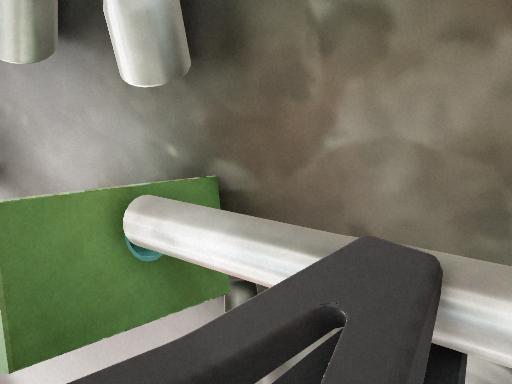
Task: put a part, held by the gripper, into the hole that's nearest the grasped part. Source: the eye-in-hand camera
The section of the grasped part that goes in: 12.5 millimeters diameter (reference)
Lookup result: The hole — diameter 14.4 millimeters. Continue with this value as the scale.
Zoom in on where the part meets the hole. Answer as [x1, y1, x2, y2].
[50, 40, 320, 310]
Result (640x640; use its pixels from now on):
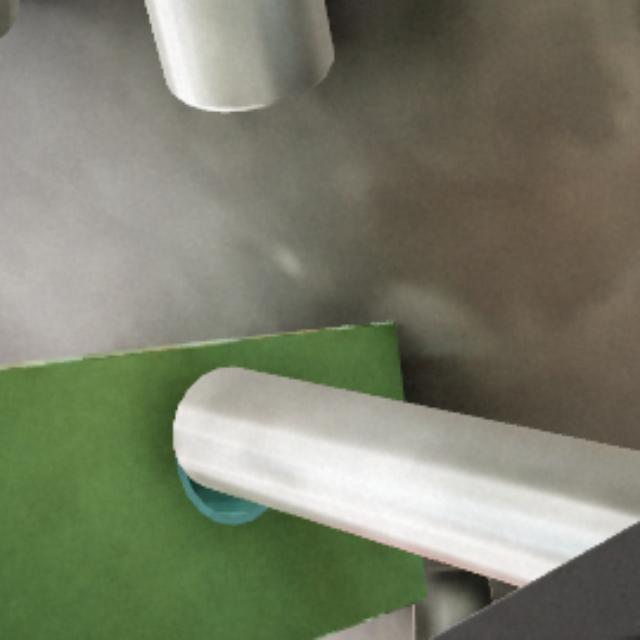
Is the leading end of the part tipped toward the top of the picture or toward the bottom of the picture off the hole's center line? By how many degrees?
up, 10°
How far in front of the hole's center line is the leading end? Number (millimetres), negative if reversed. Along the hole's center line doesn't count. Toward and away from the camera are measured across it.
+6
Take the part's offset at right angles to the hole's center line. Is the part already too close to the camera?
Yes
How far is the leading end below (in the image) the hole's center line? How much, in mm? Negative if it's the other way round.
-2
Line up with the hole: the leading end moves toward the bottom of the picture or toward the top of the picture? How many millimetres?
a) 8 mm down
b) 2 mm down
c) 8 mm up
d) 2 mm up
b
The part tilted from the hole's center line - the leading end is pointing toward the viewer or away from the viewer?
away
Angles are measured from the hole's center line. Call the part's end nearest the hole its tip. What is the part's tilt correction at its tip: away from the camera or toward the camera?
The tip needs 7° toward the camera.
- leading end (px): (217, 425)
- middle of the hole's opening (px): (234, 448)
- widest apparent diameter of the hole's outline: 135 px
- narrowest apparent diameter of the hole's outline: 100 px
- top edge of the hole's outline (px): (232, 380)
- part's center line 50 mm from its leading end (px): (582, 521)
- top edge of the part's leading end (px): (222, 364)
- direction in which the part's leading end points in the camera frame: [-0.70, -0.12, 0.70]
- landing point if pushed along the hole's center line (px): (194, 426)
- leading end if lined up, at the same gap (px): (258, 447)
